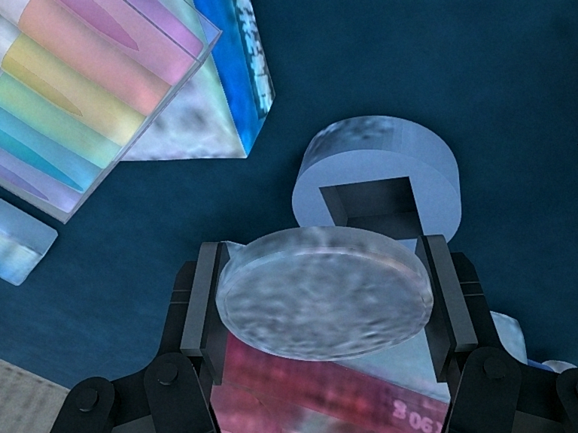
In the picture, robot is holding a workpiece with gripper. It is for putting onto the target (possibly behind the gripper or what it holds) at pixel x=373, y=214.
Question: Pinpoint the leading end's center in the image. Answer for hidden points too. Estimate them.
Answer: (324, 292)

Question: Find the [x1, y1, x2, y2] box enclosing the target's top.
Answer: [293, 149, 461, 264]

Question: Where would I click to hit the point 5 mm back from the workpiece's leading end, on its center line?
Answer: (324, 307)

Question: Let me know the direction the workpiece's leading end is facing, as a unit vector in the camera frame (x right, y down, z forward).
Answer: [0.02, -0.74, 0.67]

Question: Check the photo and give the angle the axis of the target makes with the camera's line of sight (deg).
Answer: 47 degrees

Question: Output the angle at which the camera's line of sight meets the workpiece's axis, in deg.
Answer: 57 degrees

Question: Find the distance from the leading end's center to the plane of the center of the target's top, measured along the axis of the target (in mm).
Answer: 40.7 mm

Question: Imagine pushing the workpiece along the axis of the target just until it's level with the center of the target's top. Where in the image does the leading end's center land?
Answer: (342, 194)

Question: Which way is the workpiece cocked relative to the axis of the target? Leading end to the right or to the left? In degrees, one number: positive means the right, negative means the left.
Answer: -11

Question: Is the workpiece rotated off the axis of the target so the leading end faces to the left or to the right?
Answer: left

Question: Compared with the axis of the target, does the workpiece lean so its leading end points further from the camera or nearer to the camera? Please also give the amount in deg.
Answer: further, 1 degree

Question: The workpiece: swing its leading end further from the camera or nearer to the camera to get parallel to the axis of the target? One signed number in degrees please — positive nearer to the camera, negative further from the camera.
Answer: 1

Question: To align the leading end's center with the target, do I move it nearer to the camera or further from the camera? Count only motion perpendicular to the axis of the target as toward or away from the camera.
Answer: further

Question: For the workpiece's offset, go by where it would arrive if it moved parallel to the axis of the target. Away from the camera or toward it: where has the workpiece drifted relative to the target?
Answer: Toward it
